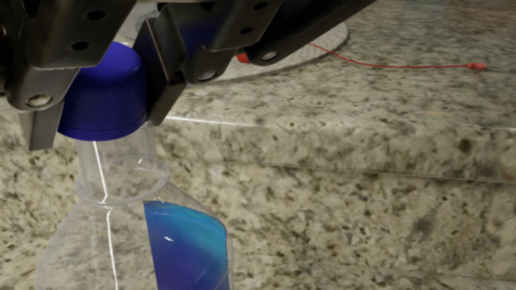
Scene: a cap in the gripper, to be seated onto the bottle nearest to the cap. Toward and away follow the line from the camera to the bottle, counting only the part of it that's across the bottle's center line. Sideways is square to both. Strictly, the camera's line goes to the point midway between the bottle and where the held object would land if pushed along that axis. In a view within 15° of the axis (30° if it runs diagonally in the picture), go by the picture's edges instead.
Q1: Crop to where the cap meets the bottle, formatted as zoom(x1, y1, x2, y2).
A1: zoom(10, 0, 200, 190)
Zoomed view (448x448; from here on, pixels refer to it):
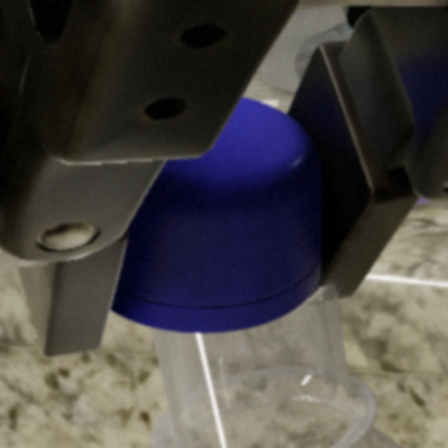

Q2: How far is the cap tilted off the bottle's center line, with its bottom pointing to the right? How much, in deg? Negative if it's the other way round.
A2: -8

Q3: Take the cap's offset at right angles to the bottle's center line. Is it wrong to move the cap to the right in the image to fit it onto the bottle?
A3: No

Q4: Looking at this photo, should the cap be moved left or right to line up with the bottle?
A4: It should be moved right.

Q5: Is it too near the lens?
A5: Yes

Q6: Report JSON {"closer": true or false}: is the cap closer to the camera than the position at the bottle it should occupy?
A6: {"closer": true}

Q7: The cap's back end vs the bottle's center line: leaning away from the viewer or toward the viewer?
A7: toward

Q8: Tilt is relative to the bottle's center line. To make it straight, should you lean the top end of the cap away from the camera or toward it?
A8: away
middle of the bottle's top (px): x=241, y=289
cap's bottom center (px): x=205, y=267
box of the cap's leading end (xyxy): [84, 208, 320, 335]
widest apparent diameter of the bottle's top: 190 px
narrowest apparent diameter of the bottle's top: 68 px
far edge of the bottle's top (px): x=234, y=257
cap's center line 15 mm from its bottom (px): x=202, y=168
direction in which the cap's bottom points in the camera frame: [-0.18, 0.79, 0.59]
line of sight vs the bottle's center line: 68°
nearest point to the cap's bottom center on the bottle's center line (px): x=235, y=257
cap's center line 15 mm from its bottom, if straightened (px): x=183, y=158
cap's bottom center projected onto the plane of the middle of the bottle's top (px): x=212, y=298
